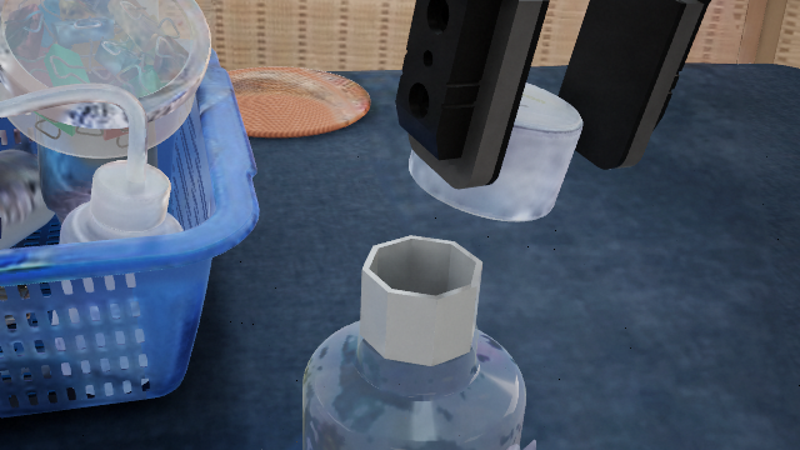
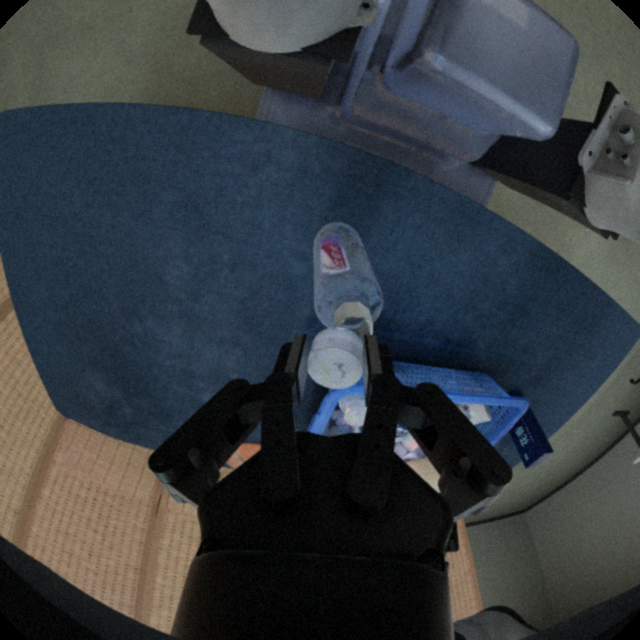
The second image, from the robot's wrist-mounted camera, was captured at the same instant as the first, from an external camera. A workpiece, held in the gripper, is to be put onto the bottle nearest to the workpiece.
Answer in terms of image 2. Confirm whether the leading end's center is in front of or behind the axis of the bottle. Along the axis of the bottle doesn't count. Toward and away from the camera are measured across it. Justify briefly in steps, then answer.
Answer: Image 2: leading end at (338, 347), bottle at (354, 331)
Image 1: leading end at (479, 187), bottle at (424, 264)
Let g be the gap along the axis, d the offset away from image 2's camera, and s the offset to the right in image 2
s ≈ -12.1 mm
In image 2 it looks 8.1 mm out along the axis: 0.63 g + 0.78 d + 0.04 s = 8.1
In image 1 it looks 10.9 mm across the axis (right is positive): -0.69 d - 0.73 s = 10.9
Solving: g = 17.3 mm, d = -3.0 mm
Answer: in front

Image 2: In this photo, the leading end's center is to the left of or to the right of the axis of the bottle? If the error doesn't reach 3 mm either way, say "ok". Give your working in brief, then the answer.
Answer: Leading end at (338, 347), bottle at (354, 331)
Gap along the axis ≈ 17.4 mm
Pushed straight on, it lands at (336, 331)
Its miss has a component of 17.7 px to the left
Scale that way ≈ 1.46 px/mm
Offset = 17.7 / 1.46 = 12.1 mm
Answer: left

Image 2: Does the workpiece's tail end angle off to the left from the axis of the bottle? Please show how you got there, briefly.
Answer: Leading end at (338, 347)
20 mm back along its center line: (334, 368)
If it were straight, that would be at (340, 370)
The difference has a component of 5.8 px to the left
At about 1.71 px/mm, that's 5.8 / 1.71 = 3.4 mm
Its tail end leans asin(3.4 / 20) = 10° that way, so its leading end points to the right
Answer: yes

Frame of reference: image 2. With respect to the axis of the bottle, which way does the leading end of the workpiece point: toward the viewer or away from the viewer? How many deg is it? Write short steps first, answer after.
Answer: Leading end at (338, 347)
20 mm back along its center line: (334, 368)
If it were straight, that would be at (340, 370)
The difference has a component of 2.3 px toward the viewer
At about 1.19 px/mm, that's 2.3 / 1.19 = 1.9 mm
Its tail end leans asin(1.9 / 20) = 5° that way, so its leading end points away from the viewer
Answer: away, 5 degrees

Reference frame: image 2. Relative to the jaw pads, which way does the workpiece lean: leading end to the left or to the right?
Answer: right

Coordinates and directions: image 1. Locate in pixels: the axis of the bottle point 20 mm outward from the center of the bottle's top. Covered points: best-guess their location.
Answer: (430, 184)

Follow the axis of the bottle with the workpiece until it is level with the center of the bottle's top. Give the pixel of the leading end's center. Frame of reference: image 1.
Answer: (472, 254)
